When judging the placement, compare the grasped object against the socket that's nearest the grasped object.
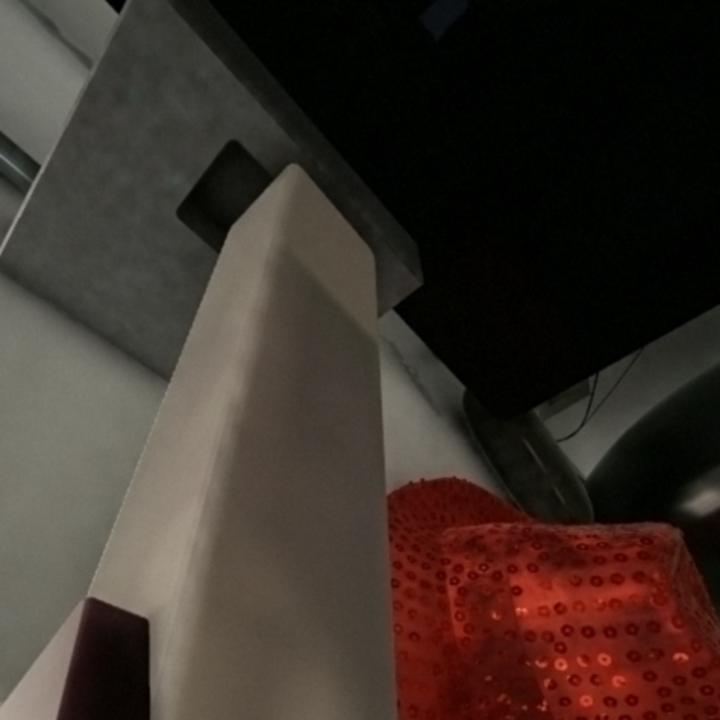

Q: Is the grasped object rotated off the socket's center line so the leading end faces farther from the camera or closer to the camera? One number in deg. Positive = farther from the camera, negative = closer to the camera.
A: 1.1

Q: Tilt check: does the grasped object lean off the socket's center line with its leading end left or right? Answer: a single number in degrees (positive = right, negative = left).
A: 0.9

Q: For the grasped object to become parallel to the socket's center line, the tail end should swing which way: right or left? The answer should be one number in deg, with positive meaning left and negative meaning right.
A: -0.9

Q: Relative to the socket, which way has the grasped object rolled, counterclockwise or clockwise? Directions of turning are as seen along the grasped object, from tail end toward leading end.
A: clockwise

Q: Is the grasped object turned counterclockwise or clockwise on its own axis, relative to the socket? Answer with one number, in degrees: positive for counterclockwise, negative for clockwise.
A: -1.9
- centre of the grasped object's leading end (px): (303, 240)
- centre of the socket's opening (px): (251, 225)
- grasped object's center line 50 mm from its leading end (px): (285, 339)
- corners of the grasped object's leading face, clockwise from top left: (296, 158), (374, 251), (309, 306), (231, 228)
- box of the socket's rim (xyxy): [172, 135, 329, 296]
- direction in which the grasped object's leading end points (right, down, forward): [0.08, -0.73, 0.67]
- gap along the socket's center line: 5 mm
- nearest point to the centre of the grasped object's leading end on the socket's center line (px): (249, 233)
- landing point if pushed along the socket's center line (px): (305, 231)
